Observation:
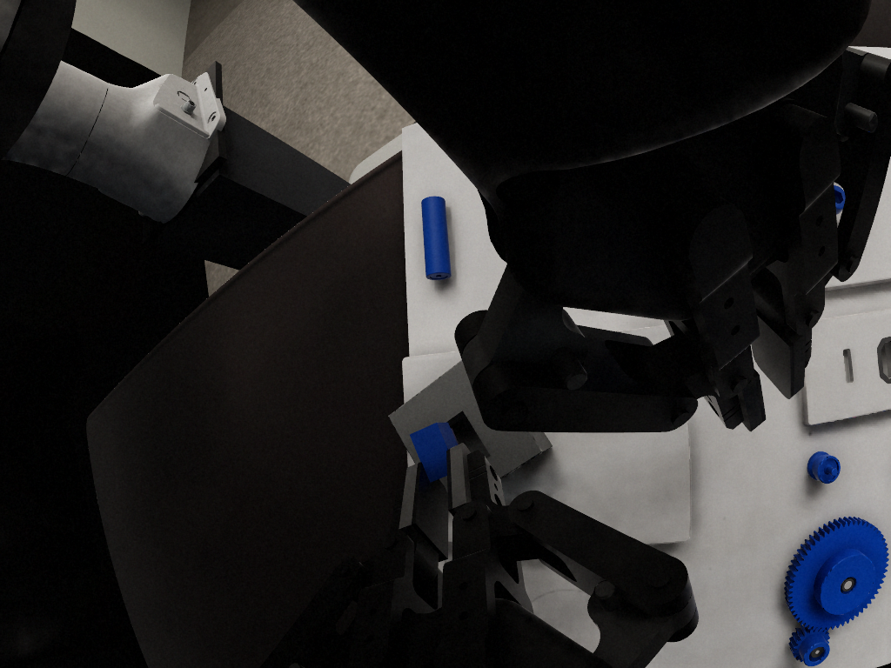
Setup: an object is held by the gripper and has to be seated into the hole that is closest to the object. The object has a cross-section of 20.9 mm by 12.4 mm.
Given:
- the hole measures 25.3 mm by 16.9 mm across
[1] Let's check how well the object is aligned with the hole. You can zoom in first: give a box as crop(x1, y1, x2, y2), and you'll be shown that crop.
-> crop(390, 390, 510, 510)
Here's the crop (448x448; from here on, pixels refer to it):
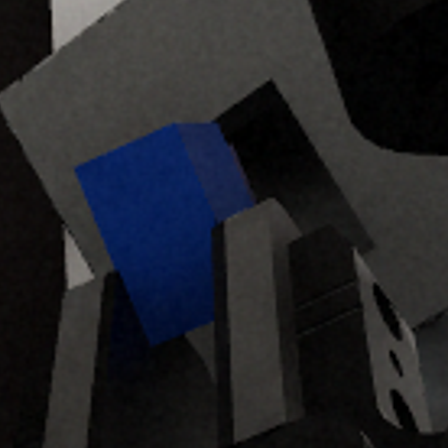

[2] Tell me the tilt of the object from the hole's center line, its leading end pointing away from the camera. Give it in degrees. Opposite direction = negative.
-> 9

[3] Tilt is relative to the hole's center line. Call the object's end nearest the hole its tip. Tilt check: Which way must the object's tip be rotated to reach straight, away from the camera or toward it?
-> The tip must be rotated 9° toward the camera.

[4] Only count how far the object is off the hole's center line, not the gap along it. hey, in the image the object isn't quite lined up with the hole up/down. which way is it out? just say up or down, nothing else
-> down

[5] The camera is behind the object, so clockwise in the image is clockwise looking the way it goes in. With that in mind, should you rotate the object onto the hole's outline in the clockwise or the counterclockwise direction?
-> Rotate it in the counterclockwise direction.

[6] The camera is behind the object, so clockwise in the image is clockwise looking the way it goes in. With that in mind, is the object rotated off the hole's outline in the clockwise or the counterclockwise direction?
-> It's rotated off in the clockwise direction.

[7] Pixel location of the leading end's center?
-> (229, 220)

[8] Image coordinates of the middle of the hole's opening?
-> (272, 196)

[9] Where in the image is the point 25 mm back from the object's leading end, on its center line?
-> (163, 235)

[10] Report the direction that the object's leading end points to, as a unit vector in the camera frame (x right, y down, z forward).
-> [0.29, 0.19, 0.94]

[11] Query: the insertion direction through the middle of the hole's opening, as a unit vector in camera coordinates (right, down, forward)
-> [0.43, 0.12, 0.89]

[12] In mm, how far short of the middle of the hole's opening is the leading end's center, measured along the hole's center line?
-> 13.7 mm

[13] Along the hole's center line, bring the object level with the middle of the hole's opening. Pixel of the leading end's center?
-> (274, 208)
